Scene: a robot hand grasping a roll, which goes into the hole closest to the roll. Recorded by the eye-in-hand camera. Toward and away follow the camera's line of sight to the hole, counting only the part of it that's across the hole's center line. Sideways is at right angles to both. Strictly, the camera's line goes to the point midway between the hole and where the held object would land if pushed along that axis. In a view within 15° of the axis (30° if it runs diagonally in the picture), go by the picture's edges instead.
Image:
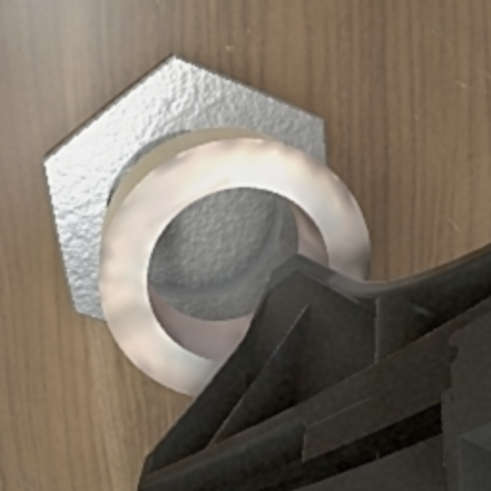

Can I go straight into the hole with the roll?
No. Tilt the roll's back end 3° away from the camera, pivoting on its leading end. Move the roll 4.1 mm left and 10.0 mm away from the camera. Then guide it straight in.
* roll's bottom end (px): (222, 247)
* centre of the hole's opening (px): (195, 218)
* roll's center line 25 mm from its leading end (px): (239, 277)
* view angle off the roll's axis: 20°
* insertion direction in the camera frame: [-0.21, -0.27, 0.94]
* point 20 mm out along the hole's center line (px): (202, 235)
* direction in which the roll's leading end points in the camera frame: [-0.22, -0.22, 0.95]
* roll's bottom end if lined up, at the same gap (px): (221, 282)
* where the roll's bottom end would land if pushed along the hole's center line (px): (196, 191)
